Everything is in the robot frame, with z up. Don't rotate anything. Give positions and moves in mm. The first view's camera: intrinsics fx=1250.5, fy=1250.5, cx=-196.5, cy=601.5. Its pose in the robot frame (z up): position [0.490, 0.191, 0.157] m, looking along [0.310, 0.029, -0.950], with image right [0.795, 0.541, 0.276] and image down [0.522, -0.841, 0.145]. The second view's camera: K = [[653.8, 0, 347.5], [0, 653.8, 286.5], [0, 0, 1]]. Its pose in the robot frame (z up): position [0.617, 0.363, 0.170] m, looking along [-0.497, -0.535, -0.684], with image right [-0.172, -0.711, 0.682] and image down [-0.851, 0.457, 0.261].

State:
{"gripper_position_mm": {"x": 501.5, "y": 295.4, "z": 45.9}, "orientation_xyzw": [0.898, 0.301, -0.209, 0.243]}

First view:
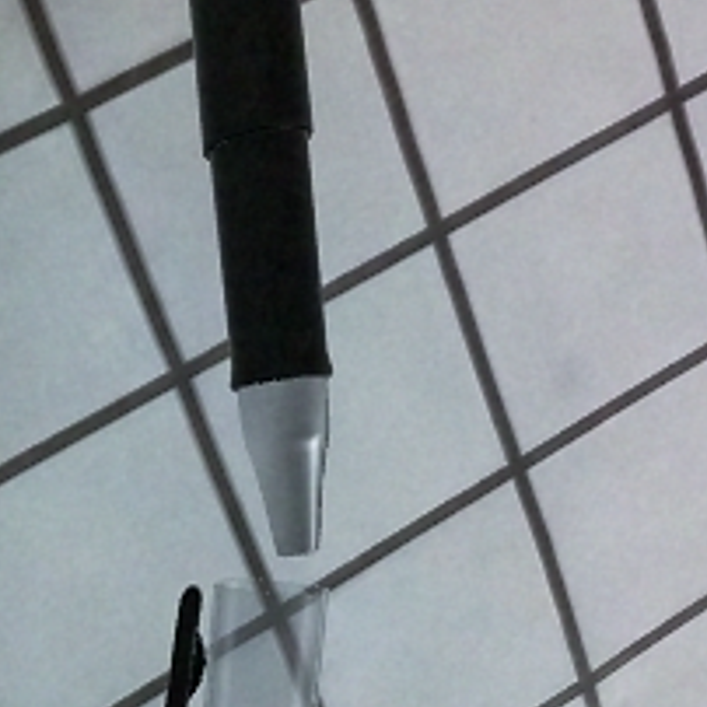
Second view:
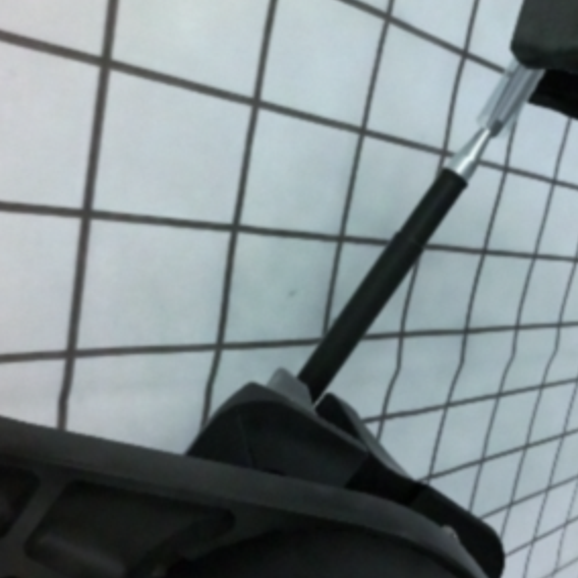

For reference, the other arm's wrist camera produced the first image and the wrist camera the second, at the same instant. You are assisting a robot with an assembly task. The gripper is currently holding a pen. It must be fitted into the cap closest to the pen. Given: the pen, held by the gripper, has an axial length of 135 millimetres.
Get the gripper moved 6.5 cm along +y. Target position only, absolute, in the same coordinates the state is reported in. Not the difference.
{"x": 501.5, "y": 360.4, "z": 45.9}
